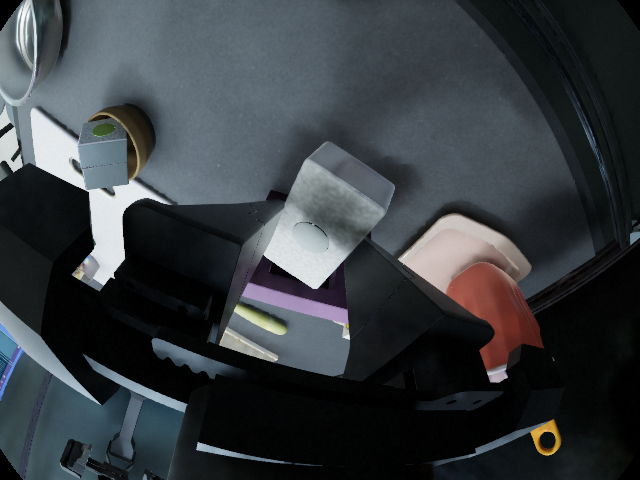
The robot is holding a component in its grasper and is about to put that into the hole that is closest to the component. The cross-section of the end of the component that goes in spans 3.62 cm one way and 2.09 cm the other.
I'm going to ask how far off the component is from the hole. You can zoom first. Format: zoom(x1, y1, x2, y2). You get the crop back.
zoom(180, 100, 470, 390)
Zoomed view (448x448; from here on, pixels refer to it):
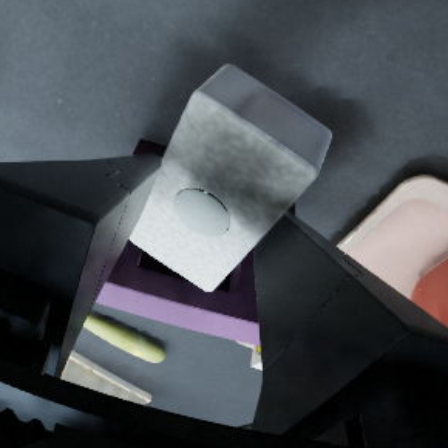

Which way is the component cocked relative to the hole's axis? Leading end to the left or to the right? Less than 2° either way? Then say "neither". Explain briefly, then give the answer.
Leading end at (180, 248)
50 mm back along its center line: (237, 162)
If it were straight, that would be at (218, 147)
The difference has a component of 22.8 px to the right
At about 3.48 px/mm, that's 22.8 / 3.48 = 6.6 mm
Its rear end leans asin(6.6 / 50) = 8° that way, so its leading end points to the left
Answer: left

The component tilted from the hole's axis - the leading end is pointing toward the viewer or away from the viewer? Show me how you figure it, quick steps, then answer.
If it were straight, the component would be seen about 38° from end-on
It's seen about 35° from end-on
Its rear end leans 38 - 35 = 3° toward the viewer, so its leading end points away from the viewer
Answer: away

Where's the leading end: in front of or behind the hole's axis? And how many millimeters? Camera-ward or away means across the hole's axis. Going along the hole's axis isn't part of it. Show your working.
Leading end at (180, 248), hole at (193, 255)
Gap along the axis ≈ 12.1 mm
Pushed straight in, it lands at (174, 265)
Its miss has a component of 16.7 px toward the viewer
Scale that way ≈ 1.97 px/mm
Offset = 16.7 / 1.97 = 8.5 mm
Answer: 8.5 mm in front

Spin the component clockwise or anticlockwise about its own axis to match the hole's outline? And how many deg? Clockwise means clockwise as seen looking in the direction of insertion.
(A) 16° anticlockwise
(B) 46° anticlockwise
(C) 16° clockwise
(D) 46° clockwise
A

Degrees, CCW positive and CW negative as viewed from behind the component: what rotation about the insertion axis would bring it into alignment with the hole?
16°

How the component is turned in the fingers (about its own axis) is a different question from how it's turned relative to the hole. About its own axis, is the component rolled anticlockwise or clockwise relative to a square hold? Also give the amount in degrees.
16° clockwise

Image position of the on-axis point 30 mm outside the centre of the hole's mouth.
(213, 207)

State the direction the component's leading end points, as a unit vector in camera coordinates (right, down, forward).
[-0.39, 0.55, 0.74]

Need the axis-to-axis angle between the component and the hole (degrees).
8
